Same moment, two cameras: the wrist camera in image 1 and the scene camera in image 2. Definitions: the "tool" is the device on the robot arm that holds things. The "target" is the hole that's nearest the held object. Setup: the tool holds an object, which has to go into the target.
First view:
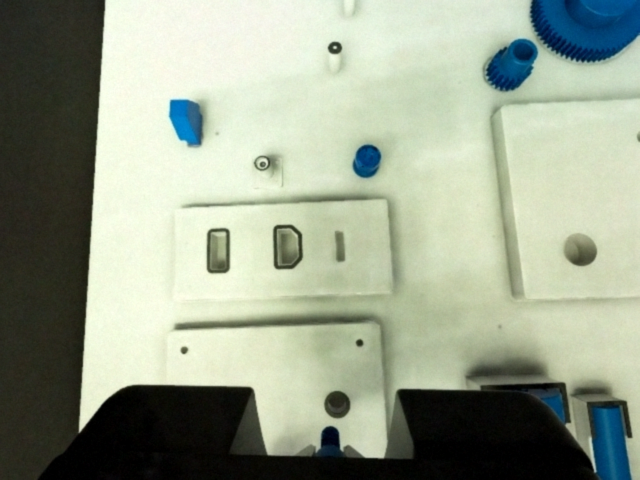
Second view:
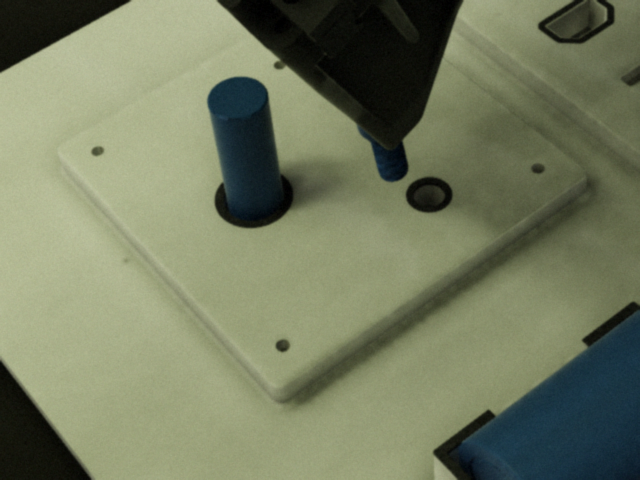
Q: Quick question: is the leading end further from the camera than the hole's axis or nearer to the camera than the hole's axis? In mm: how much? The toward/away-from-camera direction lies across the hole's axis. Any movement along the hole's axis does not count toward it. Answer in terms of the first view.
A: 8.9 mm further

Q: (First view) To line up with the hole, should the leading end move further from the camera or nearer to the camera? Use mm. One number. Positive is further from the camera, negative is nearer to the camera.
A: -8.9

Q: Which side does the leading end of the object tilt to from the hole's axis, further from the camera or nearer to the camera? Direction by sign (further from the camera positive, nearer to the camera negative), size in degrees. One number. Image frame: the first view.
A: -8

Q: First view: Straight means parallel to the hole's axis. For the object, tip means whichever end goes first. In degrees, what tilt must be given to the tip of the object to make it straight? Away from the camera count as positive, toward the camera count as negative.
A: +8°

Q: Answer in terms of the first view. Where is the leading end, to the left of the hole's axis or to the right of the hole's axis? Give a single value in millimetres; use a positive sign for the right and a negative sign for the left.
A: -4.0

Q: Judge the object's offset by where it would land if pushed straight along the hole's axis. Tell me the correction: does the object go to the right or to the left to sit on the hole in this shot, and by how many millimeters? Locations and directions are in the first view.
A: To the right, 4.0 millimeters

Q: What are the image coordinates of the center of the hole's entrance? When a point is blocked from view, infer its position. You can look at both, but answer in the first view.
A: [337, 404]

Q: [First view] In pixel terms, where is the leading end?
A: [330, 434]

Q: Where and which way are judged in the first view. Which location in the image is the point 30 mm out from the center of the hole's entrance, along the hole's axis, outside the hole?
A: [339, 425]

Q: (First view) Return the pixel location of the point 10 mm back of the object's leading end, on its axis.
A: [329, 446]

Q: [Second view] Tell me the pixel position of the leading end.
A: [393, 169]

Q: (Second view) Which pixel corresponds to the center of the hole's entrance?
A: [429, 194]

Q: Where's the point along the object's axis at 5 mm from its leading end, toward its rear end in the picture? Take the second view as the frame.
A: [390, 158]

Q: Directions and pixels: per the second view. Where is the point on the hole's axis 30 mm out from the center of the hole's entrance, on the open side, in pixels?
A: [427, 120]

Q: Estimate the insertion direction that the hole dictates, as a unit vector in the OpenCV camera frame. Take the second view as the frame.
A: [0.08, 0.62, 0.78]

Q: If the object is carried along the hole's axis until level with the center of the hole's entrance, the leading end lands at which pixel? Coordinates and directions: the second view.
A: [395, 202]

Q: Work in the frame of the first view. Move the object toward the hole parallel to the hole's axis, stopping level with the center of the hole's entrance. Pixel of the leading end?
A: [330, 424]
